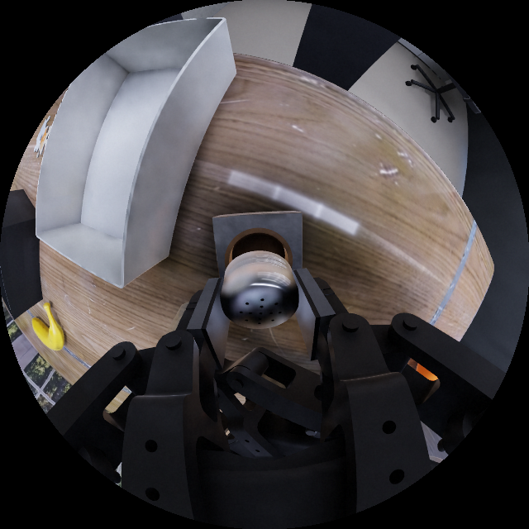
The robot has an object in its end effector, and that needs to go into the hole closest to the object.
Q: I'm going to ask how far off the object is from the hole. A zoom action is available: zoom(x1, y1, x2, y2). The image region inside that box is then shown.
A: zoom(170, 190, 320, 340)
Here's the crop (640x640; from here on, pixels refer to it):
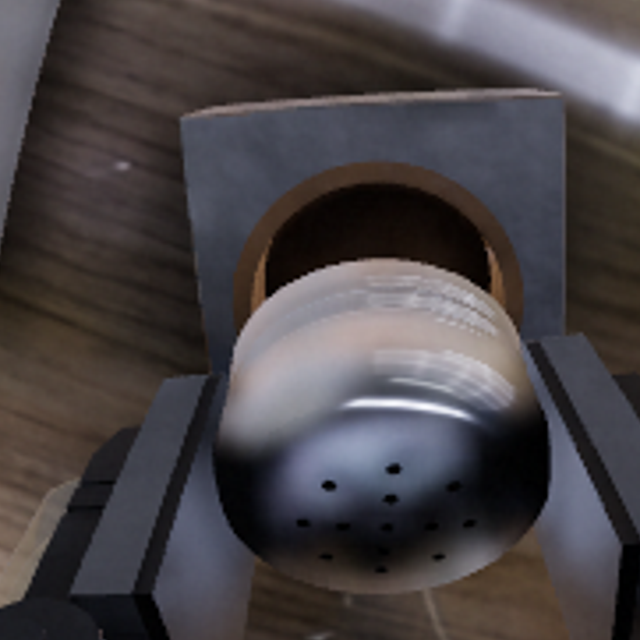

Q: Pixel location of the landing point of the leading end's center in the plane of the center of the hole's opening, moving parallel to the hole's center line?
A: (377, 319)

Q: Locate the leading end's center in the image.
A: (378, 380)

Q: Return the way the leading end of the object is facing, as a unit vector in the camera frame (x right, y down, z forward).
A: [-0.07, -0.62, 0.79]

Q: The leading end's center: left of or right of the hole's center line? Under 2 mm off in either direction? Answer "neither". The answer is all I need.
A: neither

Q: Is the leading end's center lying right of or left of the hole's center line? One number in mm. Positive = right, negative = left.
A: 0

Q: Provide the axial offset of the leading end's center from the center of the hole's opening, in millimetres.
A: 22 mm

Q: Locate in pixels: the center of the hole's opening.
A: (378, 308)

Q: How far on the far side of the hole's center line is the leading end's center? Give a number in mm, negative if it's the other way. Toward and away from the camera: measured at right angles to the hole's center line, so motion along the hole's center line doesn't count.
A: 2

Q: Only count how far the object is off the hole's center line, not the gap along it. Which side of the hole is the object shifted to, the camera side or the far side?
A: The far side, 2 mm.

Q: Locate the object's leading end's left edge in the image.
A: (232, 386)

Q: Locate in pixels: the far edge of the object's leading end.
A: (379, 476)

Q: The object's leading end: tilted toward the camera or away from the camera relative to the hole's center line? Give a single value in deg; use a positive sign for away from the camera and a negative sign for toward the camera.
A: -19

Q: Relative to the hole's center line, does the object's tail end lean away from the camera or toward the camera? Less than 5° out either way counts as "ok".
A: away

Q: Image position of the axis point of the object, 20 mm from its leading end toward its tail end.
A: (387, 521)
